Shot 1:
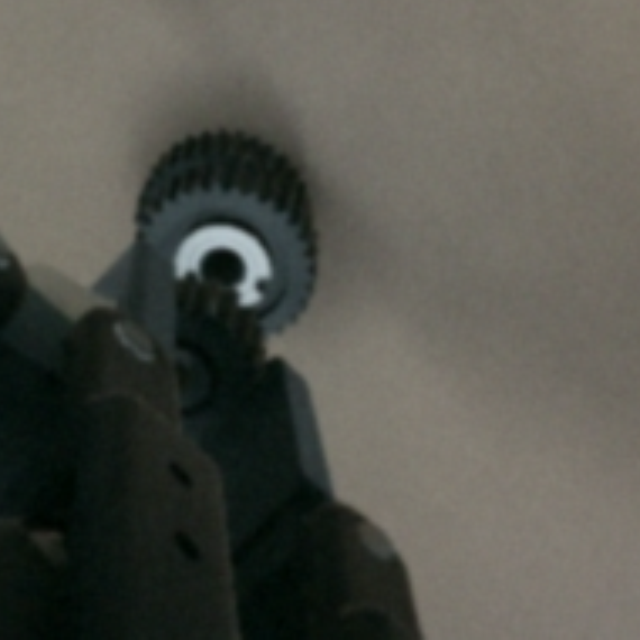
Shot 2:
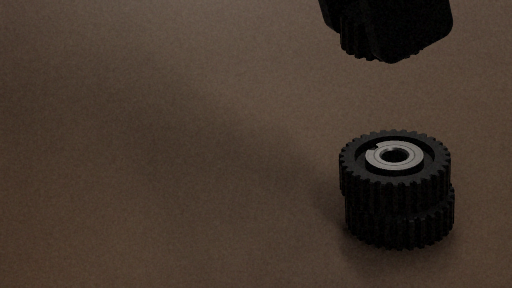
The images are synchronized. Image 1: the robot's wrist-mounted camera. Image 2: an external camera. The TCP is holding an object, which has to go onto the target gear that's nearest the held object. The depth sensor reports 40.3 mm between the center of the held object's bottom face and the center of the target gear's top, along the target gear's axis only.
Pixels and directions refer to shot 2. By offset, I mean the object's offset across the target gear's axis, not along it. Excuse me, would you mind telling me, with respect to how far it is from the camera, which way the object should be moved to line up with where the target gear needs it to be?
Farther from the camera
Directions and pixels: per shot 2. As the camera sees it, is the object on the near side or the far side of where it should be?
the near side
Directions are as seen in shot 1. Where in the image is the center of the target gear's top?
(222, 269)
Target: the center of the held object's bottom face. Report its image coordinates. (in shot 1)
(187, 339)
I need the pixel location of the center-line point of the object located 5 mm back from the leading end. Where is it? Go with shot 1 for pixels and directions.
(182, 358)
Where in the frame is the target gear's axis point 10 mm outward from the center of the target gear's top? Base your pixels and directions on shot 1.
(215, 298)
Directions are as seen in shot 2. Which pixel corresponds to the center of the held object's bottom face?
(383, 44)
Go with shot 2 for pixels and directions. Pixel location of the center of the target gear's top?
(394, 155)
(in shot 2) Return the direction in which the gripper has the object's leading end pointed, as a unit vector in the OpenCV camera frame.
[0.07, 0.87, 0.50]
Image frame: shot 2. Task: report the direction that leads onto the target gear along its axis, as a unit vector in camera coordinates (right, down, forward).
[0.08, 0.87, 0.49]
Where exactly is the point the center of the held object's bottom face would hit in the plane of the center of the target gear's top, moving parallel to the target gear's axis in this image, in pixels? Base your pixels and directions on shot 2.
(384, 174)
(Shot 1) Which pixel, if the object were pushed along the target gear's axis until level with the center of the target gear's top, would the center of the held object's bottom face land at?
(221, 211)
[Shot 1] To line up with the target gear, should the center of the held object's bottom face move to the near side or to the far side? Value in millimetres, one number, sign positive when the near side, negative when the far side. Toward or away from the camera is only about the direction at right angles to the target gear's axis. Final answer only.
-10.7
